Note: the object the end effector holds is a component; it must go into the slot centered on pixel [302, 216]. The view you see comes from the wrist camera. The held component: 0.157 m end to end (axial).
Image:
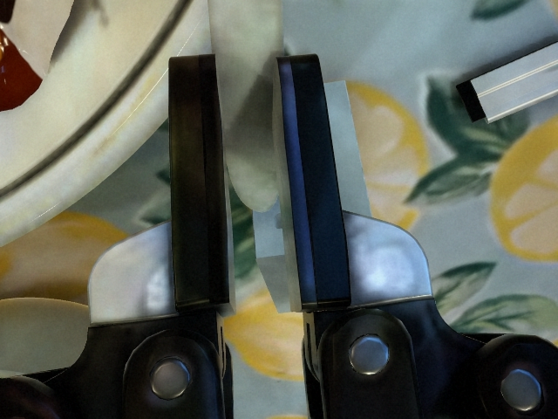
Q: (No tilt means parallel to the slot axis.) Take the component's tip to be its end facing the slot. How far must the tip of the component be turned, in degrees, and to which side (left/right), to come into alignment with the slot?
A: 5 degrees, right
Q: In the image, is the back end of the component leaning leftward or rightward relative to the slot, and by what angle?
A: Rightward, 5°
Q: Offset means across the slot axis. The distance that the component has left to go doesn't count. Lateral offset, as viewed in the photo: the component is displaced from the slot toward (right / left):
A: Left
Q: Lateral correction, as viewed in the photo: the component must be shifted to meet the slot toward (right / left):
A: Right
